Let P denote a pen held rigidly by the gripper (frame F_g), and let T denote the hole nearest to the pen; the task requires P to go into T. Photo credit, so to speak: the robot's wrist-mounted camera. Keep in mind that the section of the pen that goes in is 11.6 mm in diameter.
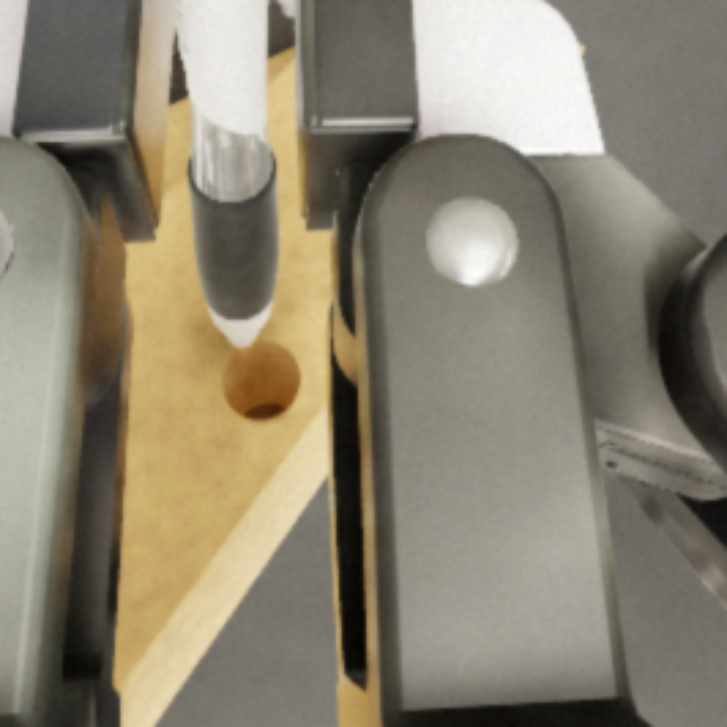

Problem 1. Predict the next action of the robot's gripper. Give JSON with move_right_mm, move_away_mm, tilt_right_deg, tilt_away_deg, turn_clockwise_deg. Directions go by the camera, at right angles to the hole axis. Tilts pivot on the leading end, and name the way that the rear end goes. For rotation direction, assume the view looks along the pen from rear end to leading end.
{"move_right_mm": 2.2, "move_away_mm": -7.0, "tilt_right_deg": -2, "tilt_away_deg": 1, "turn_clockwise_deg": 0}

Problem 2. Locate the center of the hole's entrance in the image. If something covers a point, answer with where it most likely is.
(261, 379)

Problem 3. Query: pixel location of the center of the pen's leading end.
(242, 336)

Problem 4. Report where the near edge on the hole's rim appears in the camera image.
(266, 419)

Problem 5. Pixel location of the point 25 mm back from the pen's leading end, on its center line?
(238, 266)

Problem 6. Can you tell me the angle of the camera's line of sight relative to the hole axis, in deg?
21

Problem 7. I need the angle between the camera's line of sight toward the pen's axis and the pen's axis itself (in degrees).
22

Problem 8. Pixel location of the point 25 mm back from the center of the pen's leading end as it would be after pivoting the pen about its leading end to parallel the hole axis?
(233, 264)

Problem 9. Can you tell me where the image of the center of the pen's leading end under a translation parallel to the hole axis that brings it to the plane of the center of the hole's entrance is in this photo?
(242, 338)
